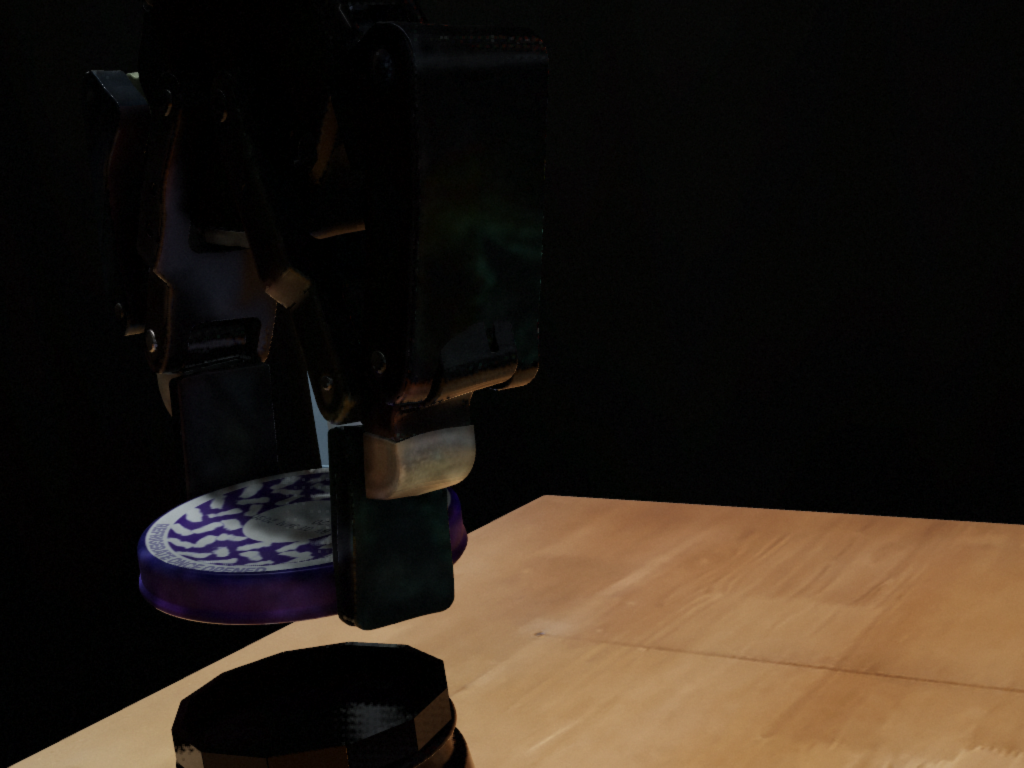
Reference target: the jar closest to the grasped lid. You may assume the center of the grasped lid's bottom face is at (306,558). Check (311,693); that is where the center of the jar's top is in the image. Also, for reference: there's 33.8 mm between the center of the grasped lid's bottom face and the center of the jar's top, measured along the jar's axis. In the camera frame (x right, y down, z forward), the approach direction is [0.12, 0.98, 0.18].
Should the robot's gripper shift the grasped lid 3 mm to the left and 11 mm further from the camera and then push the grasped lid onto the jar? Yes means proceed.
No. Swing the grasped lid's top 4° further from the camera, pivoting on its leading end. Then make that move, and slide it straight on.
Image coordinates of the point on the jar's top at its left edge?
(170,720)
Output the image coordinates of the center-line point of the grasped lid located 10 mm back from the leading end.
(299,512)
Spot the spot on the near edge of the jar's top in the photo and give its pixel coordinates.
(319,751)
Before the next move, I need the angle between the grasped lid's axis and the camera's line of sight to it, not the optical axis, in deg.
70°
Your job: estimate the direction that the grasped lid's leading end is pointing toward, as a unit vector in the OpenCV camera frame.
[0.09, 0.97, 0.23]
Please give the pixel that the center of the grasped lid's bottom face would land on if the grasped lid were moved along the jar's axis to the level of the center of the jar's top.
(329,710)
